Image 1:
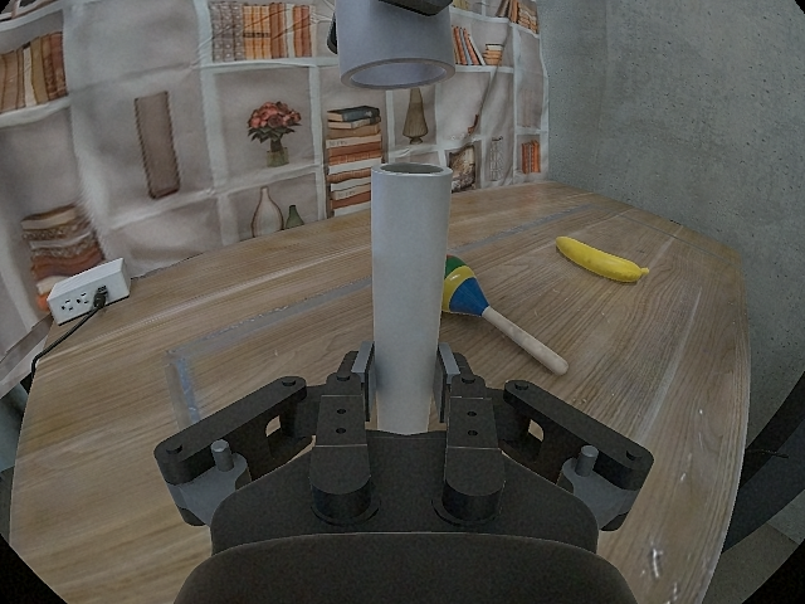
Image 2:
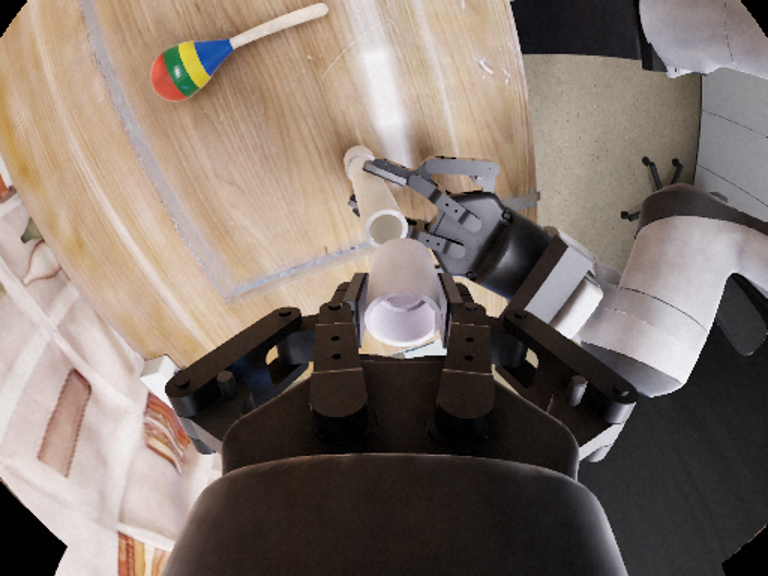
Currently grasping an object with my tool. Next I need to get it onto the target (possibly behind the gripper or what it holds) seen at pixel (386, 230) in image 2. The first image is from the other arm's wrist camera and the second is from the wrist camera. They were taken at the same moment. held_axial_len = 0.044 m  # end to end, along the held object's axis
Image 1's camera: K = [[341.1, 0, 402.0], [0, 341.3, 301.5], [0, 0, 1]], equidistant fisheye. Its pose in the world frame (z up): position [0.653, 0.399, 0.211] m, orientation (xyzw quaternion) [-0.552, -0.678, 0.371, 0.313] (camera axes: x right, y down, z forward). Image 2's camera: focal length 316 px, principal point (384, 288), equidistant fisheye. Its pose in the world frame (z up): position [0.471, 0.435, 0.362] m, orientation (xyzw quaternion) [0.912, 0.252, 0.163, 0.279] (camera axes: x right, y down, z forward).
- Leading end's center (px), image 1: (398, 77)
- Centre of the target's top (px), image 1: (411, 167)
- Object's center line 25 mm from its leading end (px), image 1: (391, 6)
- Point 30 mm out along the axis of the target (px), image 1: (413, 77)
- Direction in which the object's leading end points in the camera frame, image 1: [0.08, 0.93, 0.37]
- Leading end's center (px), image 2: (402, 264)
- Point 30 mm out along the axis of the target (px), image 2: (395, 255)
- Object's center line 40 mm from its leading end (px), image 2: (402, 315)
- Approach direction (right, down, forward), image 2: [-0.16, -0.59, 0.79]
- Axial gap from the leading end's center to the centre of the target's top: 29.3 mm
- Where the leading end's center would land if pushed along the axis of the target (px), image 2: (392, 239)
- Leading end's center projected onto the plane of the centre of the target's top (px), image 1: (396, 170)
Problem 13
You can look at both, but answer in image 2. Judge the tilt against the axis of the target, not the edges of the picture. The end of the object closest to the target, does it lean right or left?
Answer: It leans right.
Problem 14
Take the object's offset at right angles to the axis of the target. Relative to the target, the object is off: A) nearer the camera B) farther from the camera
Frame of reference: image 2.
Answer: B
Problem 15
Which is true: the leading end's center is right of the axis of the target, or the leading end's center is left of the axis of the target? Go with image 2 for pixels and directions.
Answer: Right
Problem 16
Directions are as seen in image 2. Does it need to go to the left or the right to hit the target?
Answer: left
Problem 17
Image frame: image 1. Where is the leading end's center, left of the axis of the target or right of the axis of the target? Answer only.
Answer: Left
